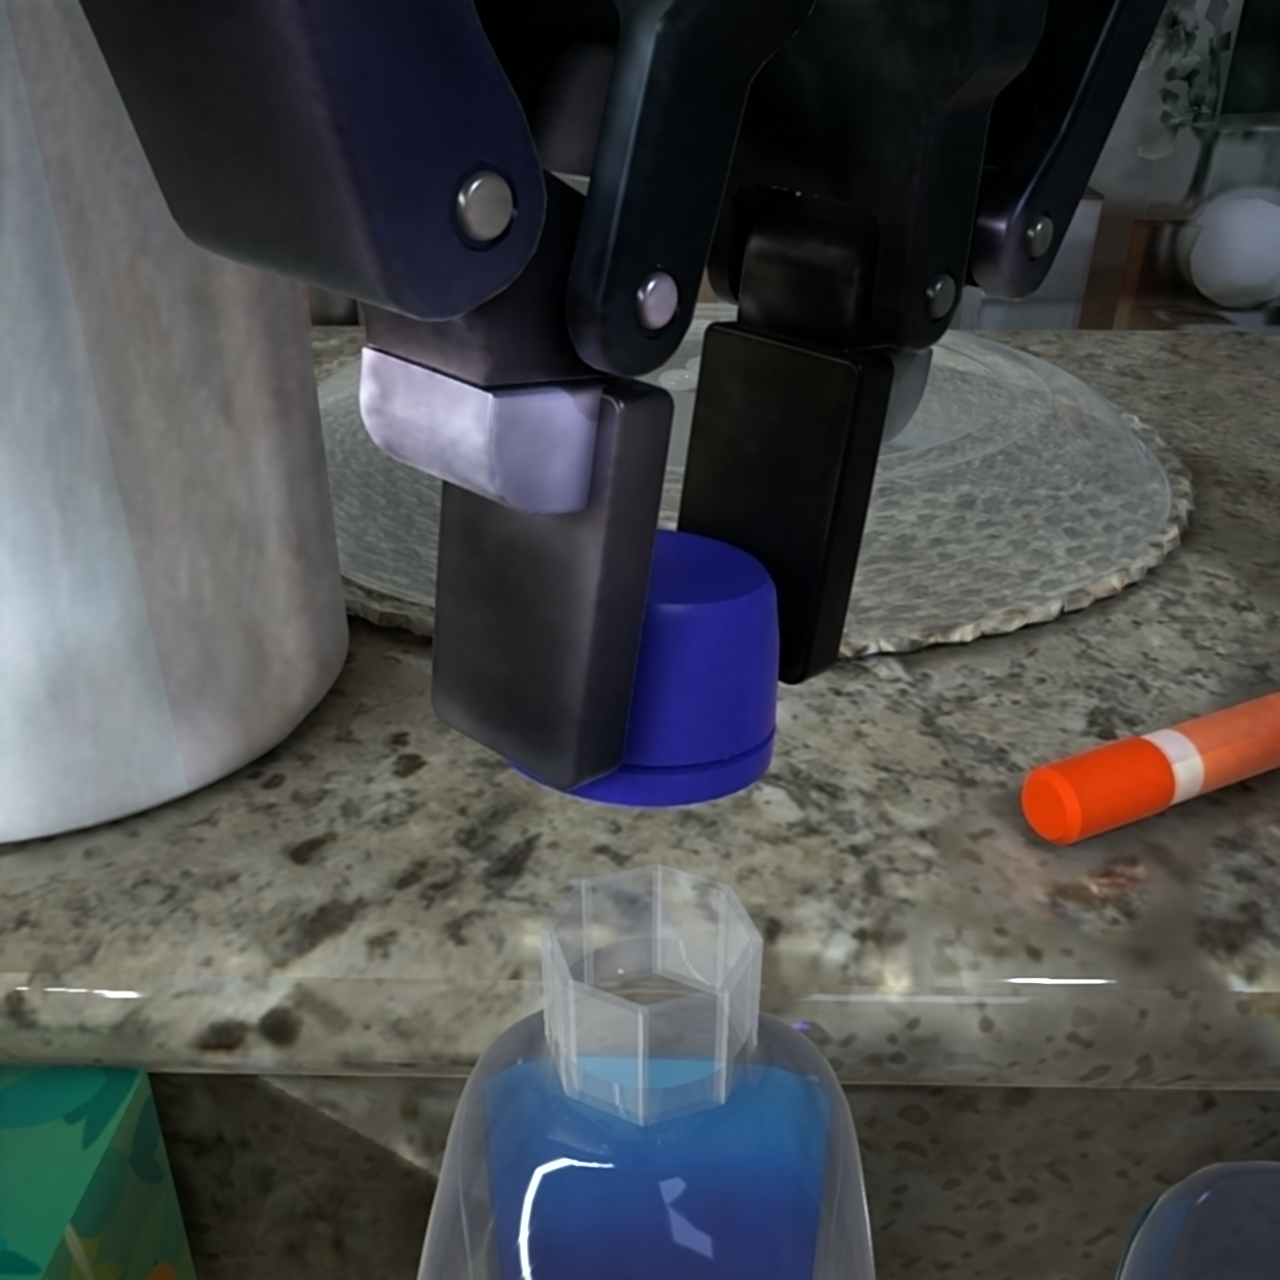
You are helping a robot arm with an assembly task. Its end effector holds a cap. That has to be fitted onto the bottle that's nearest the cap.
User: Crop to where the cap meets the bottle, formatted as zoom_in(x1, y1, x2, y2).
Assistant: zoom_in(150, 500, 840, 1190)
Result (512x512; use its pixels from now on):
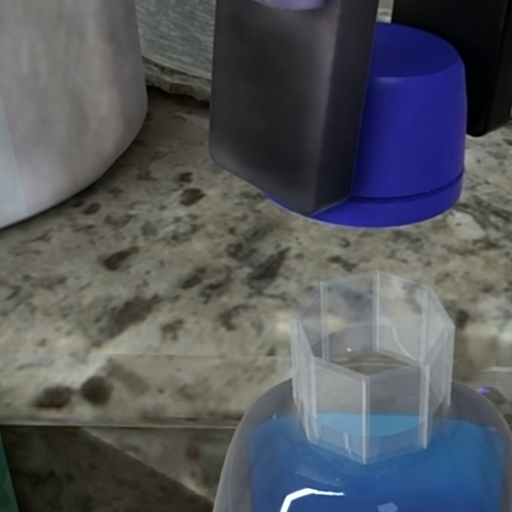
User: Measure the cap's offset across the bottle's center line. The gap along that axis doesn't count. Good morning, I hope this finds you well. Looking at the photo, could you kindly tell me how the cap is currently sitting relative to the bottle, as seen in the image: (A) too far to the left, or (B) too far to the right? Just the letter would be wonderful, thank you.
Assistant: A
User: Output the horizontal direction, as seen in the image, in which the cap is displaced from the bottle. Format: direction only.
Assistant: left
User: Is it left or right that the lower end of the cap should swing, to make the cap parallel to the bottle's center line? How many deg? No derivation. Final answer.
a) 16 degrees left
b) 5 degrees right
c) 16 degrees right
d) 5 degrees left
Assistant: b
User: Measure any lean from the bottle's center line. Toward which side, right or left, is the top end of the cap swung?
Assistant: right
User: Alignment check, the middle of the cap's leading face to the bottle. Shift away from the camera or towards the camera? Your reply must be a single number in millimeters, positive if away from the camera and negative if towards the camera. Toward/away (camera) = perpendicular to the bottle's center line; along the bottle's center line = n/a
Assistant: -4.8
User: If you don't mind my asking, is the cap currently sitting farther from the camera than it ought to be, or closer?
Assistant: farther
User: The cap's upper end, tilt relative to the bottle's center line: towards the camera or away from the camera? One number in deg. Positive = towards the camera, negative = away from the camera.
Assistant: -6
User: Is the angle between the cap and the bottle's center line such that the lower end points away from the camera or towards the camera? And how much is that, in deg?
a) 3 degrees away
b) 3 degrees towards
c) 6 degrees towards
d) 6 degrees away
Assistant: c
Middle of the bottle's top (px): [372, 321]
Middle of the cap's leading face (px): [357, 180]
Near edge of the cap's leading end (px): [357, 233]
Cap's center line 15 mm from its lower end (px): [366, 88]
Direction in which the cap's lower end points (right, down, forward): [-0.09, 0.92, 0.38]
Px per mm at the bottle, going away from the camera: 4.3
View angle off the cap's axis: 63 degrees
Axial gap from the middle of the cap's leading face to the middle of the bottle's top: 23.6 mm
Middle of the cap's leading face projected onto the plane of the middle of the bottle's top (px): [357, 301]
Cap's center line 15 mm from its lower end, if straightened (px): [357, 92]
